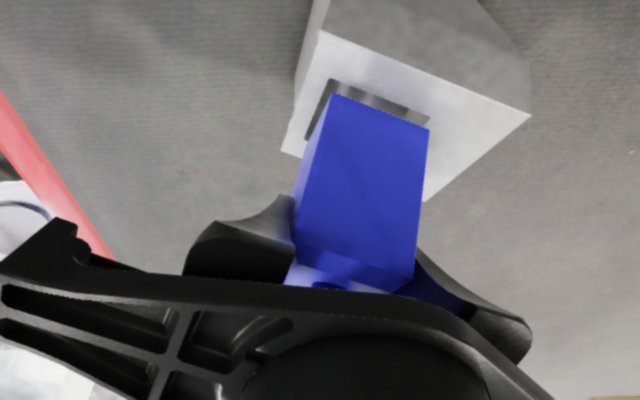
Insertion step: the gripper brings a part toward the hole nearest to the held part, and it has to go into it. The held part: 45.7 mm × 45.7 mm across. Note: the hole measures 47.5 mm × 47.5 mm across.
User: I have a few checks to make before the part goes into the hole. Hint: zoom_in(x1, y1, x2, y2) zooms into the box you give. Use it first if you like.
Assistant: zoom_in(190, 10, 530, 350)
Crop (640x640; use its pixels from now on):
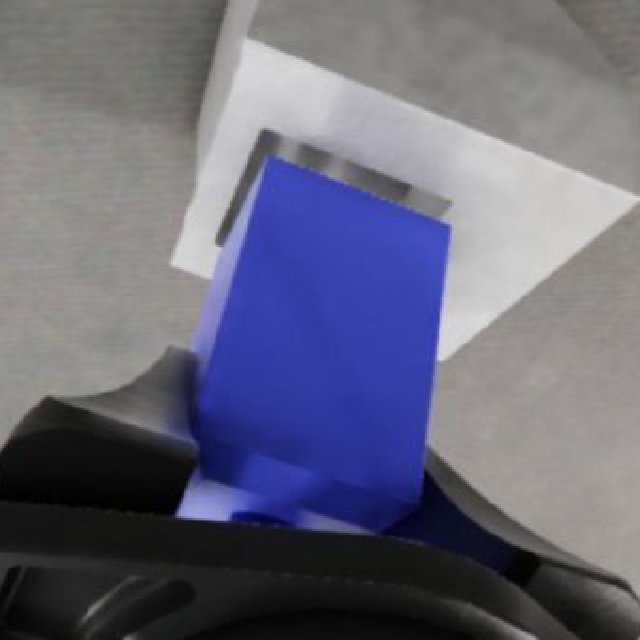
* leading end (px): (325, 238)
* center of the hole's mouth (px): (322, 224)
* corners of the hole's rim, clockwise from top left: (261, 126), (454, 201), (369, 300), (213, 244)
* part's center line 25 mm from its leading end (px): (307, 321)
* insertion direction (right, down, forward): [0.22, -0.85, 0.47]
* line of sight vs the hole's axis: 50°
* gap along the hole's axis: 3 mm
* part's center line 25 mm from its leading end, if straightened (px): (307, 320)
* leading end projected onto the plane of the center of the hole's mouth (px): (328, 228)
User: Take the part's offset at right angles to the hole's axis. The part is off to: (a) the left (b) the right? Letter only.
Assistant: b
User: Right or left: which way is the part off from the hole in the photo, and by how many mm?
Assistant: Right, 2 mm
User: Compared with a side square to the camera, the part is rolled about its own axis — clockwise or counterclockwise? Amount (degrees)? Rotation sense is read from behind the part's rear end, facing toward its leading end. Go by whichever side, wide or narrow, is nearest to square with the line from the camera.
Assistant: 15° clockwise
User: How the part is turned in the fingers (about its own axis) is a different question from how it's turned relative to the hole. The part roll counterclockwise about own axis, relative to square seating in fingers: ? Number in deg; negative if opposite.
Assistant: -1
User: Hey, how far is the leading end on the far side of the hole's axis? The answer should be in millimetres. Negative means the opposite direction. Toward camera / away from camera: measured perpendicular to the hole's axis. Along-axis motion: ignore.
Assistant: 1
